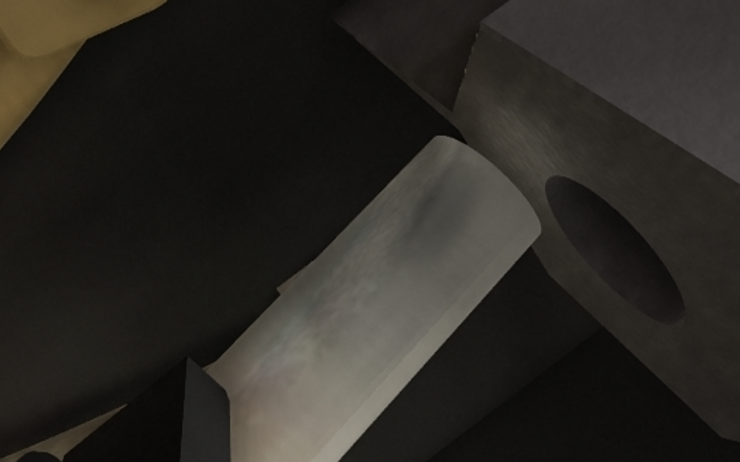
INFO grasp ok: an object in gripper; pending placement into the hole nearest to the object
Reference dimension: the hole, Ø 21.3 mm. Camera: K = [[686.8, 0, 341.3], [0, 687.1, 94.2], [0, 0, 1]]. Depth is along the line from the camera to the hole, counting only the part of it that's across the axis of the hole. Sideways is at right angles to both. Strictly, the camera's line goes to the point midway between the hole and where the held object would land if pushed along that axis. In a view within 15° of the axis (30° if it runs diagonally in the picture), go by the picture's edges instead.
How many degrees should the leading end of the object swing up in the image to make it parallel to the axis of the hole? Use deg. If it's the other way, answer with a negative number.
-9

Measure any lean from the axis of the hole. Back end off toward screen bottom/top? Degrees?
Toward screen bottom, 9°

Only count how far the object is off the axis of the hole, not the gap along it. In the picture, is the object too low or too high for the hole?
It's too high in the picture.

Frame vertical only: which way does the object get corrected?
Toward the bottom

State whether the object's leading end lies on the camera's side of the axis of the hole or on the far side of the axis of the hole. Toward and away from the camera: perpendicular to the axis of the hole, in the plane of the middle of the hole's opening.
far side
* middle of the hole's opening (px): (609, 249)
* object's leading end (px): (486, 184)
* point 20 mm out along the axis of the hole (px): (478, 357)
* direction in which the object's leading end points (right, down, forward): [0.70, -0.68, 0.21]
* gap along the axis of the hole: 0.005 m
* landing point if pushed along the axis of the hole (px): (515, 162)
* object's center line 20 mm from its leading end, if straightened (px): (363, 278)
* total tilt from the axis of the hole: 9°
